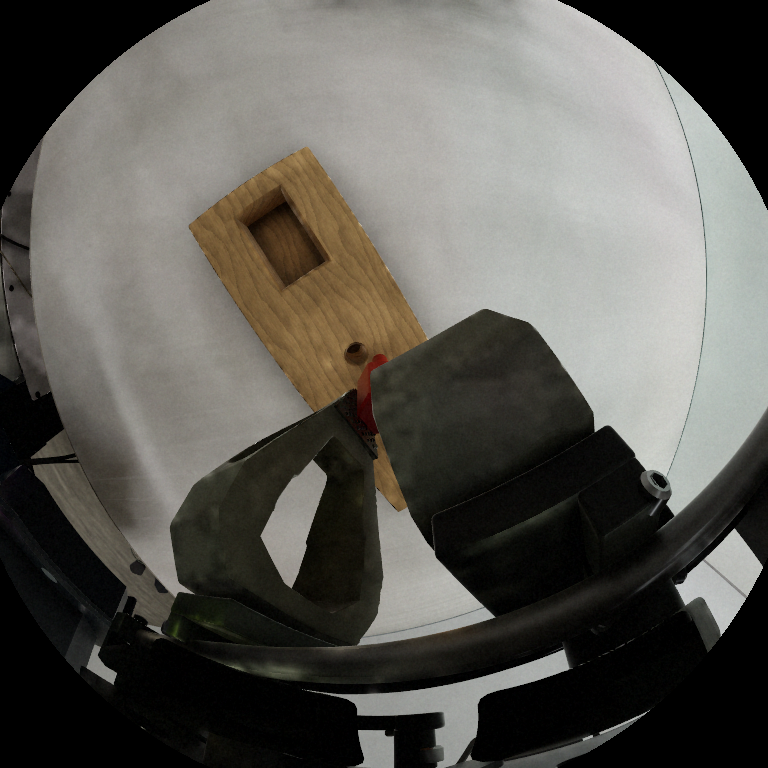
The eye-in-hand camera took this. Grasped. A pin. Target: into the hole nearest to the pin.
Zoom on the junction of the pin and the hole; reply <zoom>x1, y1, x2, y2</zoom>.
<zoom>330, 300, 430, 400</zoom>
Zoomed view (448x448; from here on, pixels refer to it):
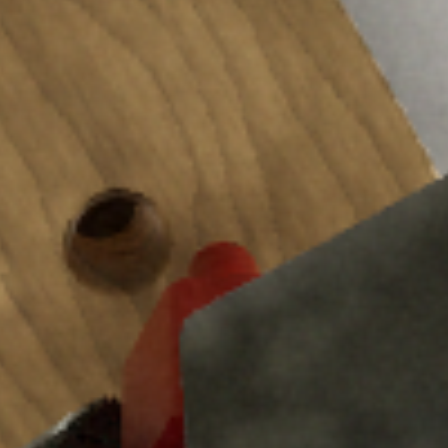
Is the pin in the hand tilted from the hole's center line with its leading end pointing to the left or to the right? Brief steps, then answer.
Leading end at (220, 254)
10 mm back along its center line: (225, 298)
If it were straight, that would be at (238, 278)
The difference has a component of 12.6 px to the left
At about 10.63 px/mm, that's 12.6 / 10.63 = 1.2 mm
Its back end leans asin(1.2 / 10) = 7° that way, so its leading end points to the right
Final answer: Right
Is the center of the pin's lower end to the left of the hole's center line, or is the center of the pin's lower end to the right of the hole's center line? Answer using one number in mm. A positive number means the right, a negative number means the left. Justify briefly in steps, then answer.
Leading end at (220, 254), hole at (118, 243)
Gap along the axis ≈ 1.7 mm
Pushed straight in, it lands at (217, 250)
Its miss has a component of 98.9 px to the right
Scale that way ≈ 9.89 px/mm
Offset = 98.9 / 9.89 = 10.0 mm
Final answer: 10.0
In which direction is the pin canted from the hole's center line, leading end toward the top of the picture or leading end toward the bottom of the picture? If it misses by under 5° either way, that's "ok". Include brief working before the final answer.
Leading end at (220, 254)
10 mm back along its center line: (225, 298)
If it were straight, that would be at (238, 278)
The difference has a component of 20.2 px toward the bottom of the picture
At about 10.44 px/mm, that's 20.2 / 10.44 = 1.9 mm
Its back end leans asin(1.9 / 10) = 11° that way, so its leading end points toward the top of the picture
Final answer: Up
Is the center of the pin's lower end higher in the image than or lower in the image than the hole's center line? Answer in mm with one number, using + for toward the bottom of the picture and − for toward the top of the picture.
1.1
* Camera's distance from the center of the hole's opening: 13.0 cm
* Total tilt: 13°
